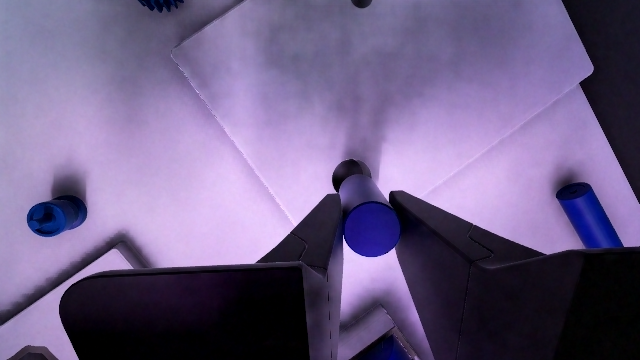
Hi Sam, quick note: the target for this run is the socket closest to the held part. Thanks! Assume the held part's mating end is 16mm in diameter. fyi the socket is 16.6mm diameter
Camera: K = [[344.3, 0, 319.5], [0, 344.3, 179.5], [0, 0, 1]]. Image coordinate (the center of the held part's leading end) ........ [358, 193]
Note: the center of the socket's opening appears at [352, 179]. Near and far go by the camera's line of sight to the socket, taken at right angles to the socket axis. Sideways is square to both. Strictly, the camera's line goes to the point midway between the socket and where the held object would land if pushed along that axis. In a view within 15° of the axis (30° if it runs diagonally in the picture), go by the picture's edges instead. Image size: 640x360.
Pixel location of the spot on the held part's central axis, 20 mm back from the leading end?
[362, 204]
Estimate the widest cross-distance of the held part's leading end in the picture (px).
39
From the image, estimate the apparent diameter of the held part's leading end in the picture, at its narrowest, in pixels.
38
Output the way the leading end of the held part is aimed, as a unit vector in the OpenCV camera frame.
[0.03, -0.16, 0.99]
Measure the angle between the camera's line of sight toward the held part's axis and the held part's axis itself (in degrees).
12
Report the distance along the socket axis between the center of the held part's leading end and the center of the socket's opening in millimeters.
Can't tell exactly when looking along the axis: roughly 0 to 15 mm. A look from the side would help.
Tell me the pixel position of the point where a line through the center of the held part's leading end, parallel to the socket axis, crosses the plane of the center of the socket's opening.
[356, 191]
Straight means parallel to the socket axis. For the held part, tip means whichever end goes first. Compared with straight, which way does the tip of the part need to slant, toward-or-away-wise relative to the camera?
Toward the camera
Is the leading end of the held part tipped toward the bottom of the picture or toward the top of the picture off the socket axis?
up
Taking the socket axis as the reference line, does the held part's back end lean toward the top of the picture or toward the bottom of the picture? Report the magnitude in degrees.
7° down
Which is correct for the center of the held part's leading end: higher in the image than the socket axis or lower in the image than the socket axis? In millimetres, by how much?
4 mm lower
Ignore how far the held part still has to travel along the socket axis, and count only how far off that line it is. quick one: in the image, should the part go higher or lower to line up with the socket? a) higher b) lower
a
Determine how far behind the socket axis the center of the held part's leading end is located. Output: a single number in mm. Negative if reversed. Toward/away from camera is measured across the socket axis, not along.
4
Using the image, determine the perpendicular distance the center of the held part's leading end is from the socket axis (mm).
6
